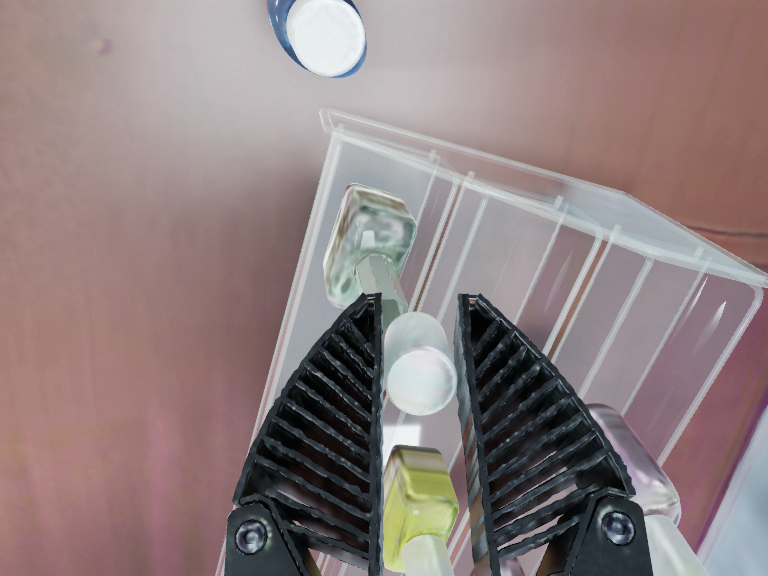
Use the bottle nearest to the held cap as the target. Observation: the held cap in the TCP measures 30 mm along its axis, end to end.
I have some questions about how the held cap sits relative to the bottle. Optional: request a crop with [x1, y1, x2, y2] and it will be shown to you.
[330, 270, 550, 490]
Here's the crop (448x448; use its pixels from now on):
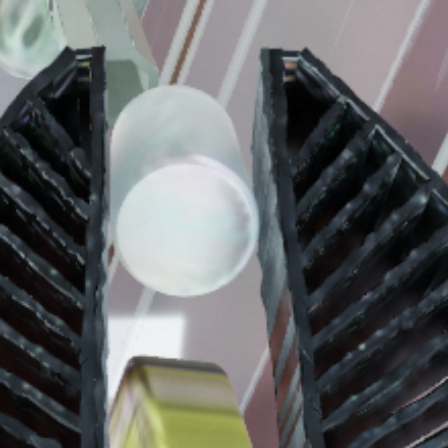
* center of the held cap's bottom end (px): [173, 145]
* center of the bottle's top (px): [116, 88]
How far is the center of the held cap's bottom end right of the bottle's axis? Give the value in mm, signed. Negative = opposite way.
5
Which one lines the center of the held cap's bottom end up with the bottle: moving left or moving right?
left
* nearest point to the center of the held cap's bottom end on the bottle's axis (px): [125, 119]
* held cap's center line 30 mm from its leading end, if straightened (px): [226, 290]
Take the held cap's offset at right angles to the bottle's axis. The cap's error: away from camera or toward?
Away from the camera.
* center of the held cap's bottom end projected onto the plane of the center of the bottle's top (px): [162, 113]
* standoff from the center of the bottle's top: 8 mm
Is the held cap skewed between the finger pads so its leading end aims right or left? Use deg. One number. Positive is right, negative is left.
0
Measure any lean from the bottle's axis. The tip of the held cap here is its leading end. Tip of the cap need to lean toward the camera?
Yes
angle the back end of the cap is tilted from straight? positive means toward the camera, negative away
+16°
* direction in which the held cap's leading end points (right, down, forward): [0.01, -0.21, 0.98]
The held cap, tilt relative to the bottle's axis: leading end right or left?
right
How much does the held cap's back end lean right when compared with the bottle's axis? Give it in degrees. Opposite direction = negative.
-4
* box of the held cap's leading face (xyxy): [111, 85, 236, 204]
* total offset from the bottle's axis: 8 mm
